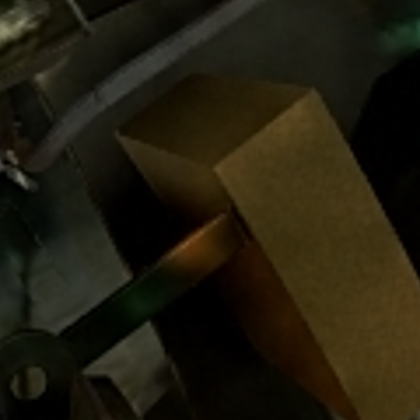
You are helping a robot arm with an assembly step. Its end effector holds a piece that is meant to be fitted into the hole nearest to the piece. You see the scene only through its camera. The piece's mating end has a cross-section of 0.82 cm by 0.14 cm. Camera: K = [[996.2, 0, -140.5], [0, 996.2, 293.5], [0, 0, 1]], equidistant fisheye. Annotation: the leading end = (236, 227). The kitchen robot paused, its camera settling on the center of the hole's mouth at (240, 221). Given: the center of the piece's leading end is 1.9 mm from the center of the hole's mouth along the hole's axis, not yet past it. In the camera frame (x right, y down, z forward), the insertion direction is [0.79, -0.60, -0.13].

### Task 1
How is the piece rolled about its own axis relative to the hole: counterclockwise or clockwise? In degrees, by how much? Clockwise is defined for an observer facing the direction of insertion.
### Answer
Hard to tell from this view: probably between 21° clockwise and 15° counterclockwise. A closer look or another angle would help.
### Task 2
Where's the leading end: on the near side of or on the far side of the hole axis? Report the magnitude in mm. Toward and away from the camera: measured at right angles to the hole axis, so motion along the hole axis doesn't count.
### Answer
Unclear from this view: probably between 12.0 mm to the near side and 1.0 mm to the far side. I'd look again from closer, or from another side.
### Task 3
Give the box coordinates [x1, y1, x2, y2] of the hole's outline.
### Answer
[226, 201, 253, 241]
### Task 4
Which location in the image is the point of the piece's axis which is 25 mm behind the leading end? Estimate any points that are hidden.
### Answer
(124, 314)
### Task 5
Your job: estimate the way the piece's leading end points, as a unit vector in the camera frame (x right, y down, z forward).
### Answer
[0.79, -0.60, -0.14]
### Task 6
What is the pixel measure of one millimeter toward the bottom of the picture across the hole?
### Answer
5.6
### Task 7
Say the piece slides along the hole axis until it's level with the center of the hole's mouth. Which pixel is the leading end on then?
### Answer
(244, 220)
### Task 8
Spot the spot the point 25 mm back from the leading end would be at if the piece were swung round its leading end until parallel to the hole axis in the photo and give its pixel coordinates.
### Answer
(123, 313)
